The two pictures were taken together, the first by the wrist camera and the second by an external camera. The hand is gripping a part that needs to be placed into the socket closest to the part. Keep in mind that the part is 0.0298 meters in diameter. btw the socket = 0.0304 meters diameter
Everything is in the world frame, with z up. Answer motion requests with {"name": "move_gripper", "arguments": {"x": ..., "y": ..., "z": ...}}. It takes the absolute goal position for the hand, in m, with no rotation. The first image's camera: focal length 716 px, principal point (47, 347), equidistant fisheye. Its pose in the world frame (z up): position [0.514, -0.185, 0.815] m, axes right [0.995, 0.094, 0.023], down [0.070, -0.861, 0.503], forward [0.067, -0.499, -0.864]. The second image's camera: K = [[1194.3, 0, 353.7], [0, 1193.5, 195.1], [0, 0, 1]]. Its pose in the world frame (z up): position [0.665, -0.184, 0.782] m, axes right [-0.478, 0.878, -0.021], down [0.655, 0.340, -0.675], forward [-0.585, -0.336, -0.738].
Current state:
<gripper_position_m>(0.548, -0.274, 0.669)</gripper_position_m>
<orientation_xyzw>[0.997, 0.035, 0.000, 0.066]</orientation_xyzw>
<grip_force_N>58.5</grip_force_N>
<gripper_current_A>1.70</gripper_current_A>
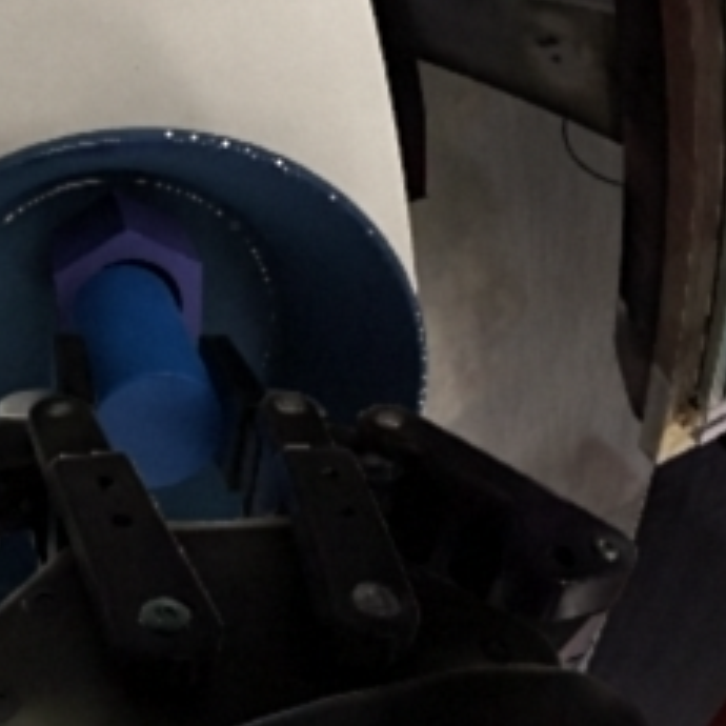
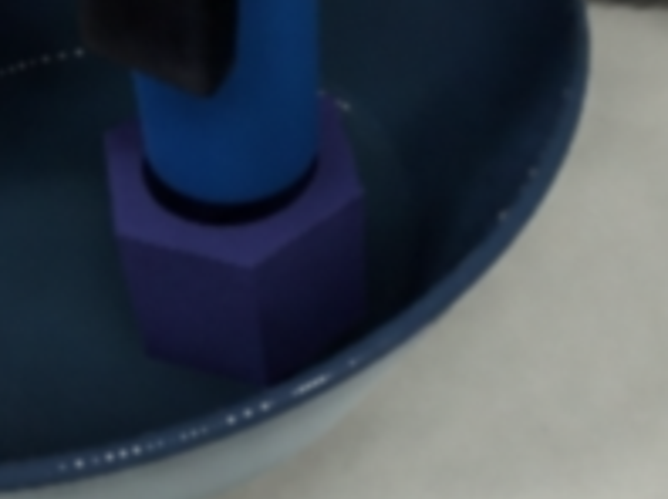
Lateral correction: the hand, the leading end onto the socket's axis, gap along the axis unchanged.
{"name": "move_gripper", "arguments": {"x": 0.550, "y": -0.273, "z": 0.669}}

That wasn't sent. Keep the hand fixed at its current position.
{"name": "move_gripper", "arguments": {"x": 0.548, "y": -0.274, "z": 0.669}}
